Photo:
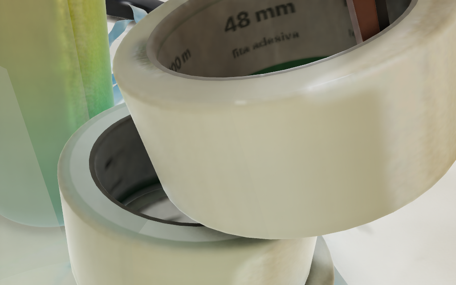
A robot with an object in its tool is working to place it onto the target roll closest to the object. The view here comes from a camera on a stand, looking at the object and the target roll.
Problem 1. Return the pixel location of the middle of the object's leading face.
(302, 129)
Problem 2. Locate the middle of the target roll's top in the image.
(196, 154)
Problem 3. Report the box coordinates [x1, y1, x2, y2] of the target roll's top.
[57, 91, 329, 250]
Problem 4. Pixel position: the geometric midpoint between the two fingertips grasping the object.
(432, 62)
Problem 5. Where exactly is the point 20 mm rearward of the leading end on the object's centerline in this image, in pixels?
(291, 81)
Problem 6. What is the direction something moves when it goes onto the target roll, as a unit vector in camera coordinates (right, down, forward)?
[-0.06, 0.83, 0.55]
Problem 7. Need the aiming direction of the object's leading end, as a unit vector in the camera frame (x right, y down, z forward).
[0.26, 0.79, 0.56]
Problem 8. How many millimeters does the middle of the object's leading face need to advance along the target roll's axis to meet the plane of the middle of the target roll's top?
20.2 mm
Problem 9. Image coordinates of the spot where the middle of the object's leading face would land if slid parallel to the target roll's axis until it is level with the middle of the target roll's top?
(294, 174)
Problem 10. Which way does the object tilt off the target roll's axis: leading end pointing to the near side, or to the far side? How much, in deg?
3 degrees to the far side
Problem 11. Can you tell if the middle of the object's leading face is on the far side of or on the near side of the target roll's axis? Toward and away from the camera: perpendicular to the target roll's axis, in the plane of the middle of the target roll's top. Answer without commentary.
Near side
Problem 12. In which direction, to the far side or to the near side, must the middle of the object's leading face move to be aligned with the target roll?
Far side
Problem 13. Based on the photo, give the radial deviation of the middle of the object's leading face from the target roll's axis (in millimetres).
39.1
